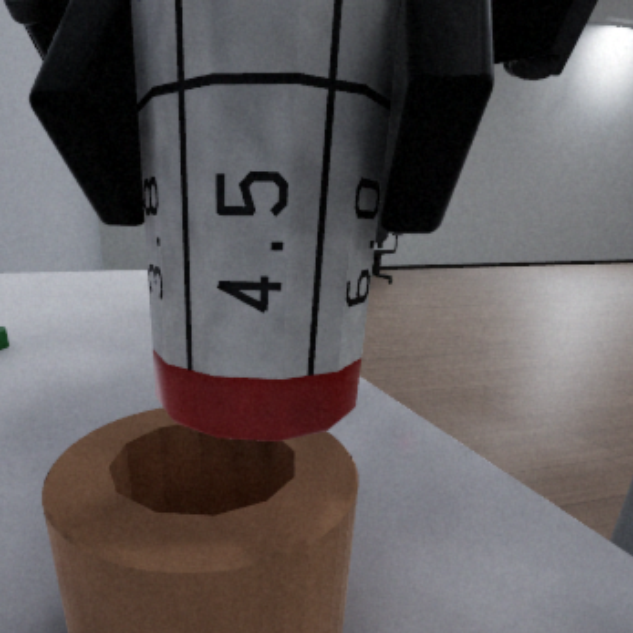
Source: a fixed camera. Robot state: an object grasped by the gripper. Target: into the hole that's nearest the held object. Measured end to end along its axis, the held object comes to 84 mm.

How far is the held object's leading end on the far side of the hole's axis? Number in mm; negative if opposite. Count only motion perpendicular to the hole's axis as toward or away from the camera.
-7.3
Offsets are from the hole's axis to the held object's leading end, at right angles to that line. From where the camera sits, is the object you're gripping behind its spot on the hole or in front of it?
In front
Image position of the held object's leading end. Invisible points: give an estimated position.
(255, 400)
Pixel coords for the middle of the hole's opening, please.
(204, 458)
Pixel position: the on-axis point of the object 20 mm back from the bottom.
(258, 270)
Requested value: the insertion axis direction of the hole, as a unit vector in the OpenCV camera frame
[0.00, 0.93, 0.36]
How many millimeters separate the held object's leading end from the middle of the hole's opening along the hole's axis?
14.5 mm
